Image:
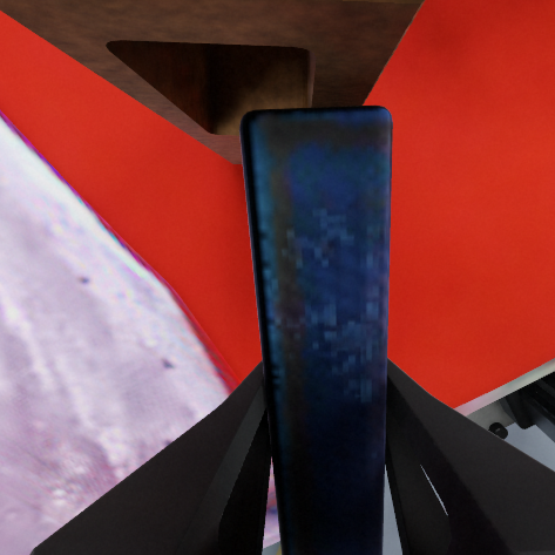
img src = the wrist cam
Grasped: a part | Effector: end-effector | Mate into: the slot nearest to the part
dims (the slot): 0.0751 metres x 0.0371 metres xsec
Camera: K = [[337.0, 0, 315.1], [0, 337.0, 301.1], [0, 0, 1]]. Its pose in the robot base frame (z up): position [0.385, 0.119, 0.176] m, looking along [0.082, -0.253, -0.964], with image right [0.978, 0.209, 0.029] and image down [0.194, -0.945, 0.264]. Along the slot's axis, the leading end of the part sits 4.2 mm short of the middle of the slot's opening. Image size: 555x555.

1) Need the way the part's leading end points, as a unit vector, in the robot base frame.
[-0.25, 0.97, 0.04]
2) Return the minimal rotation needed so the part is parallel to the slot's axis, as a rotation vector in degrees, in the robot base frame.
[-2, 0, -3]
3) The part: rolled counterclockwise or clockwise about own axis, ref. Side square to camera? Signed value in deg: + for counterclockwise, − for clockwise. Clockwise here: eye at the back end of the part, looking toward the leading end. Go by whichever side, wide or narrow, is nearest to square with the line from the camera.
-1.8
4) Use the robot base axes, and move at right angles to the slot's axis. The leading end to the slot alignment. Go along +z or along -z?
+z
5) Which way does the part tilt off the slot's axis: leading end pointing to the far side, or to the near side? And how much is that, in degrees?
1.8° to the near side
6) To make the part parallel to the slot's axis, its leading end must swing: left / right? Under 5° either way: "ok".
ok
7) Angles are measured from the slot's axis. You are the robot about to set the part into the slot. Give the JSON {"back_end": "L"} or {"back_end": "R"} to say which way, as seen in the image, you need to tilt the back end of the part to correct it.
{"back_end": "L"}
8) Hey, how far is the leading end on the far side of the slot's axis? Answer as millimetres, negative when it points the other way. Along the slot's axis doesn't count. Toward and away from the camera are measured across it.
7.7
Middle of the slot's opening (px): (244, 107)
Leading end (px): (312, 133)
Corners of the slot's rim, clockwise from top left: (95, 39), (317, 47), (308, 137), (211, 134)
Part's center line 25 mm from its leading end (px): (315, 216)
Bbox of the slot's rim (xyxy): [95, 39, 317, 137]
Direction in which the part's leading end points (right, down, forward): [-0.04, -0.95, -0.30]
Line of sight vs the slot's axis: 75.8°
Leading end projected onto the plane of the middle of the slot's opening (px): (312, 118)
